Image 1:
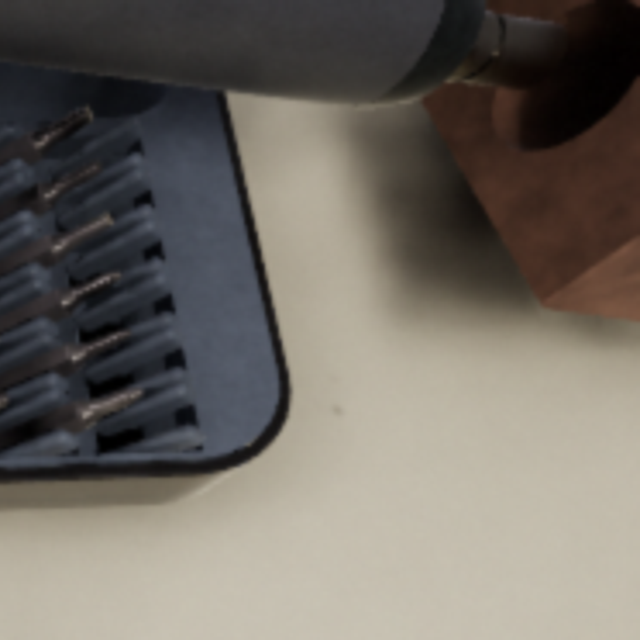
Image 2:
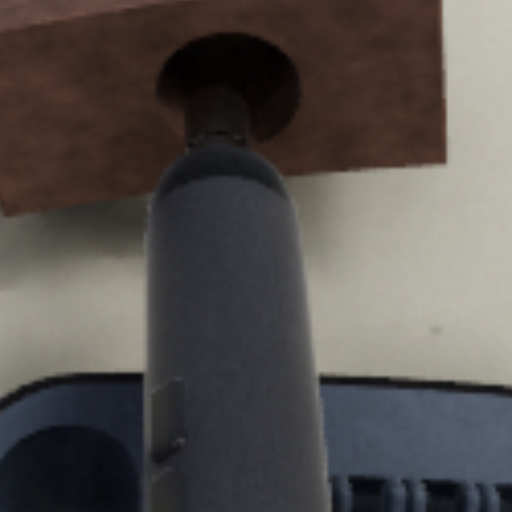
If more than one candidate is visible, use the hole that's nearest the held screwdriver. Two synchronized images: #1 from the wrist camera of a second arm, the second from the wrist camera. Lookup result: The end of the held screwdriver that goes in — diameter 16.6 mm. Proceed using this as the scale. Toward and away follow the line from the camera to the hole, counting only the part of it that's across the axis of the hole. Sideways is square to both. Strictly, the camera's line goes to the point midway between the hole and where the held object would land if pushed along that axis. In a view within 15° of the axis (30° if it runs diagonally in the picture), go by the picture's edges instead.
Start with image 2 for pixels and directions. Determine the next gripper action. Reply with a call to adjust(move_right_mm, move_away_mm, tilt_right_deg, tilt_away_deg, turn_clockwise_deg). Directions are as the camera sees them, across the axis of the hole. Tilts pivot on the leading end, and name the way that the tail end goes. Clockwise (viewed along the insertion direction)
adjust(1.8, 0.7, 1, -3, 0)
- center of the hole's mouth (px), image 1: [566, 77]
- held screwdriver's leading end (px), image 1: [538, 57]
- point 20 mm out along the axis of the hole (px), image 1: [449, 53]
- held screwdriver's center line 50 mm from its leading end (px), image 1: [208, 8]
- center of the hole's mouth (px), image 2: [228, 92]
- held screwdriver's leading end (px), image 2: [215, 109]
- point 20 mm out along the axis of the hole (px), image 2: [238, 180]
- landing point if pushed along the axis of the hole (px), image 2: [213, 89]
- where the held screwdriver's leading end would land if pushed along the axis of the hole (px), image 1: [566, 63]
